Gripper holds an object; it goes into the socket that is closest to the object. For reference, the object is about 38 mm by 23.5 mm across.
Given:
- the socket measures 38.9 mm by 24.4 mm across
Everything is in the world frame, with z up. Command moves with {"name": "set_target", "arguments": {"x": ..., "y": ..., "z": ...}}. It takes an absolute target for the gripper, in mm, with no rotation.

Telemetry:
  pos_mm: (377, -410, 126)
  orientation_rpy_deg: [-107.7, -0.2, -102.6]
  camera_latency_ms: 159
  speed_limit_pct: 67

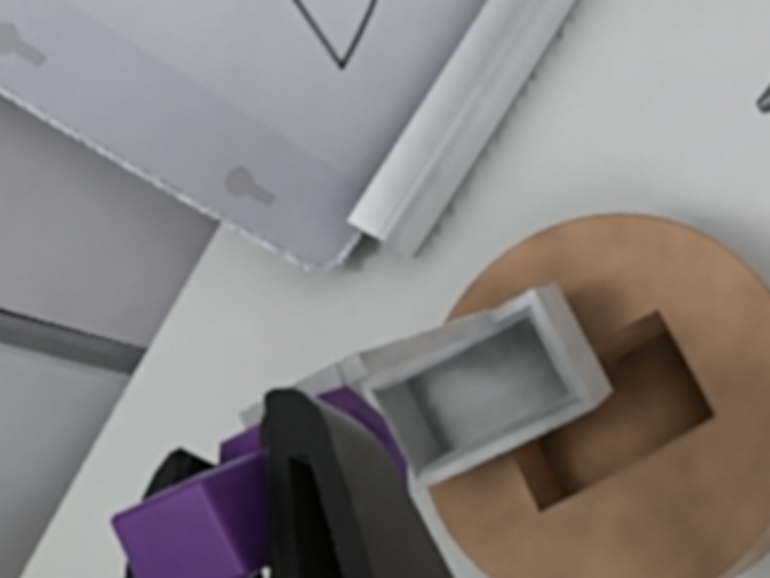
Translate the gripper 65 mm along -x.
{"name": "set_target", "arguments": {"x": 312, "y": -410, "z": 126}}
